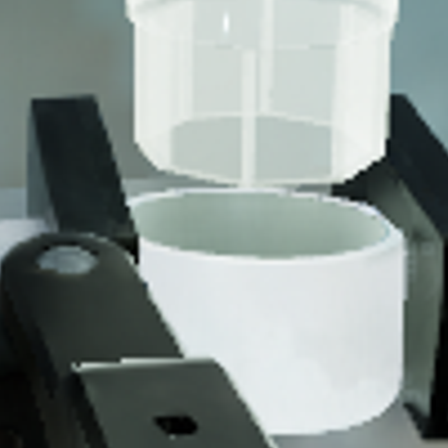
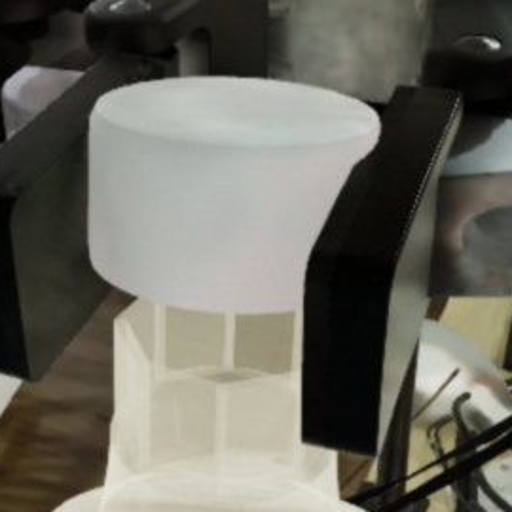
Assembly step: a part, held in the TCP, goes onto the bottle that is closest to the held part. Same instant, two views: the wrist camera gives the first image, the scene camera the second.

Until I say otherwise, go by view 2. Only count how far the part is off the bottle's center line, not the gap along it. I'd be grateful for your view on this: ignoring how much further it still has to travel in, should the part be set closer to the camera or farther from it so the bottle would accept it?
closer

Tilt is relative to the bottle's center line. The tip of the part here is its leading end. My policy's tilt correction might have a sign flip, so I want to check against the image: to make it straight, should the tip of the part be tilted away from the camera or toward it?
The tip should be tilted away from the camera.

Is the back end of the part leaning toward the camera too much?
No

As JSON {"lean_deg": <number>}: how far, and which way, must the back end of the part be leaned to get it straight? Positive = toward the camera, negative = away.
{"lean_deg": 7}
